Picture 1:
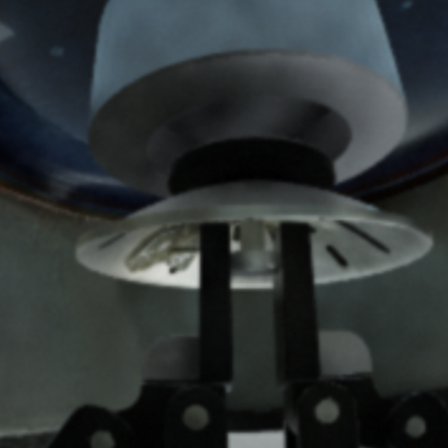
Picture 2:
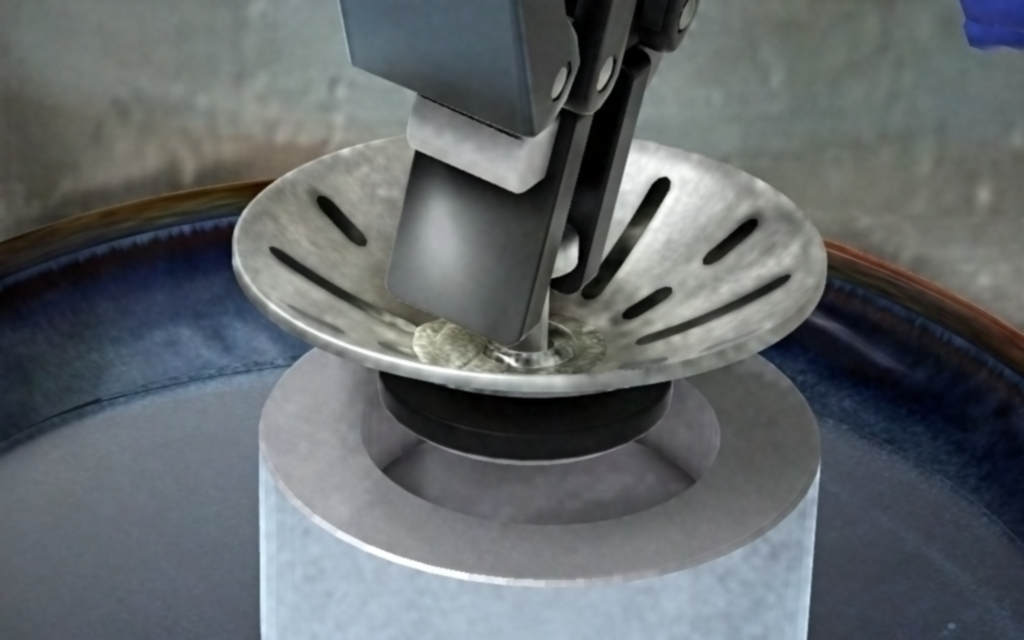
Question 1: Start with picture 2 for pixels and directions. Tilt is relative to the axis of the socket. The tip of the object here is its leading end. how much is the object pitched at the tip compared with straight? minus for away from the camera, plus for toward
+3°

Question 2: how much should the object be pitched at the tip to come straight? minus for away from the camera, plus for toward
-3°

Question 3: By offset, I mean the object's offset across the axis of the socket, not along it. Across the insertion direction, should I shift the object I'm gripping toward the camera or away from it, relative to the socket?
I should shift it toward the camera.

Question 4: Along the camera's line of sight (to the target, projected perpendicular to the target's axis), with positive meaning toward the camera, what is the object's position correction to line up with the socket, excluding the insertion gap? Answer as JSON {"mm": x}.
{"mm": 1}

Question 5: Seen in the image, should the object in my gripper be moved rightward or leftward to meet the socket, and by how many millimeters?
Rightward, 2 mm

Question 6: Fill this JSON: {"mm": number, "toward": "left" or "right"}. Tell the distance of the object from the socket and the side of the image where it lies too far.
{"mm": 2, "toward": "left"}

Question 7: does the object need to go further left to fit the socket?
no
